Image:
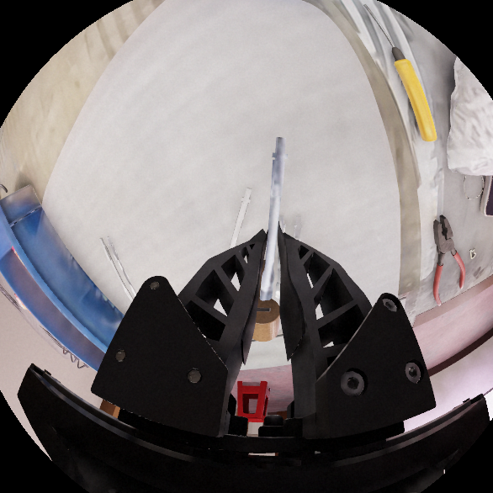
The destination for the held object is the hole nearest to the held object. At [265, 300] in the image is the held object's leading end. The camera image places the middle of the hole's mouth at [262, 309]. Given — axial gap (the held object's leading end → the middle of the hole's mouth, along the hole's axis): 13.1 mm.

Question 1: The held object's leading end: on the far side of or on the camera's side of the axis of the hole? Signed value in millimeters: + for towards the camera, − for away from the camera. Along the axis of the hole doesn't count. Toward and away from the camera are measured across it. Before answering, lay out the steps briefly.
Leading end at [265, 300], hole at [262, 309]
Gap along the axis ≈ 13.1 mm
Pushed straight in, it lands at [265, 312]
Its miss has a component of 3.4 px towards the camera
Scale that way ≈ 1.11 px/mm
Offset = 3.4 / 1.11 = 3.1 mm
Answer: 3.1

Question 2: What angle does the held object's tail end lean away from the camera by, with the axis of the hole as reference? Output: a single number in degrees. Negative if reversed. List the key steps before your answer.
If it were straight, the held object would be seen about 43° from end-on
It's seen about 49° from end-on
Its tail end leans 49 - 43 = 6° away from the camera, so its leading end points towards the camera
Answer: 6

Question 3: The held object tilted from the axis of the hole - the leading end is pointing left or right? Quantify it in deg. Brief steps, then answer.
Leading end at [265, 300]
50 mm back along its center line: [273, 224]
If it were straight, that would be at [264, 228]
The difference has a component of 9.7 px right
At about 2.01 px/mm, that's 9.7 / 2.01 = 4.8 mm
Its tail end leans asin(4.8 / 50) = 6° that way, so its leading end points left
Answer: 6 degrees left

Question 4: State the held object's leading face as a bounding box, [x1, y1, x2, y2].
[259, 299, 271, 301]

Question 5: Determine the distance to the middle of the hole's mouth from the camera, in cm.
13.8 cm

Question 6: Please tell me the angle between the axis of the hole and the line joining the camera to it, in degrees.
40

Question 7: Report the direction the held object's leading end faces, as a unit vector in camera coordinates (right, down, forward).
[-0.05, 0.87, 0.49]

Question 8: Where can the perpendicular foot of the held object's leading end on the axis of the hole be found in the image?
[262, 296]

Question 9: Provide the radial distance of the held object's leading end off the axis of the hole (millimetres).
3.8
